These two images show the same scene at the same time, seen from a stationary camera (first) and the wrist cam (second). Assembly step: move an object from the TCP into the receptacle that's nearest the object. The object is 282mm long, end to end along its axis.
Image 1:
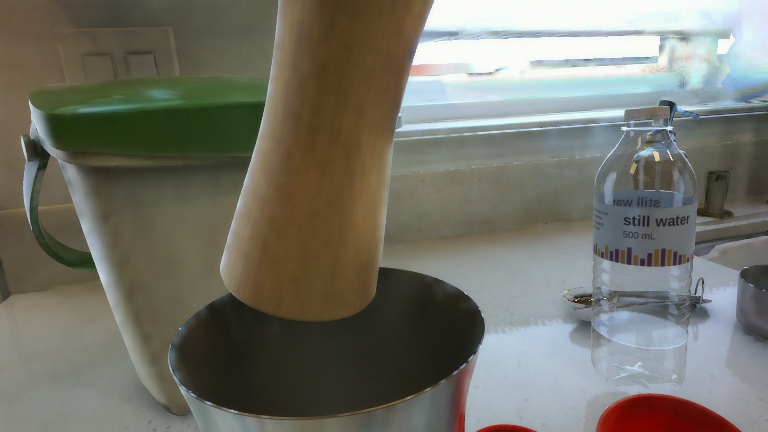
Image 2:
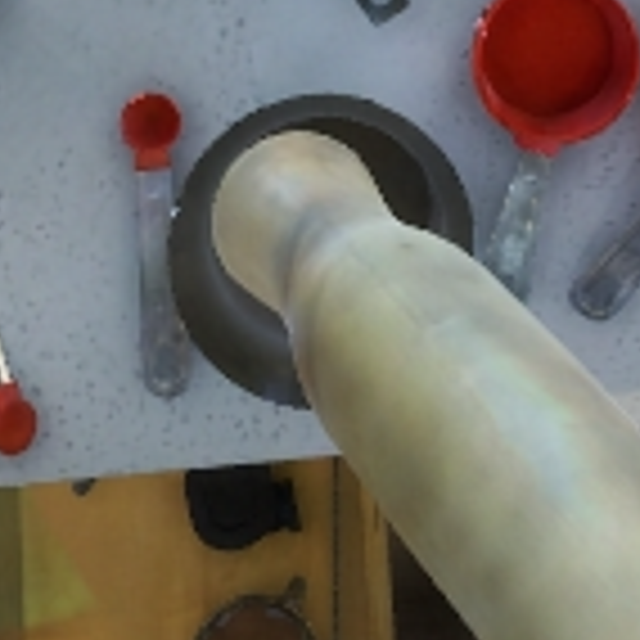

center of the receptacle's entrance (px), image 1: (331, 322)
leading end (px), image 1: (299, 279)
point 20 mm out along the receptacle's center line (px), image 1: (325, 250)
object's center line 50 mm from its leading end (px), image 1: (334, 100)
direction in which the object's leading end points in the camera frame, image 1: [-0.23, 0.91, 0.35]
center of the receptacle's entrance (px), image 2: (323, 249)
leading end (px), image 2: (294, 214)
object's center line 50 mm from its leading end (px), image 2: (342, 271)
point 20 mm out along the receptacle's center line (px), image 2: (321, 258)
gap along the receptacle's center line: 9 mm
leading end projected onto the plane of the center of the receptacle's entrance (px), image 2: (296, 211)
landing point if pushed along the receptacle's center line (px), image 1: (302, 310)
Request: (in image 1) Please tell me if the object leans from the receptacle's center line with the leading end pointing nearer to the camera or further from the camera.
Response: further
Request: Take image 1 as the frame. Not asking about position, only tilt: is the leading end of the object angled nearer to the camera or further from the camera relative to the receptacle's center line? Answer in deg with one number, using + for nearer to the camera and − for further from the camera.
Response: -9
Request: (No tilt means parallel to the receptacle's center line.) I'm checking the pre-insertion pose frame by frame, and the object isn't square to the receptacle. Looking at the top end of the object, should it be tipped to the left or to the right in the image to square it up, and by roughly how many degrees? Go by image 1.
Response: To the left, about 14°
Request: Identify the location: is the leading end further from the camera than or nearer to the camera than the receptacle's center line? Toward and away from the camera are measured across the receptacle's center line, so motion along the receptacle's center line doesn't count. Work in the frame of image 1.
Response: further
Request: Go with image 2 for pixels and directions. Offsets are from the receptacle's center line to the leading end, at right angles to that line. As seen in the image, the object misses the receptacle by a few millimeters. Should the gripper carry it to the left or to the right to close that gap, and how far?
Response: To the right, 7 mm
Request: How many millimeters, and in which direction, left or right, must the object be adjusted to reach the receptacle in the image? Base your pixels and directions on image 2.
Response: 7 mm, right
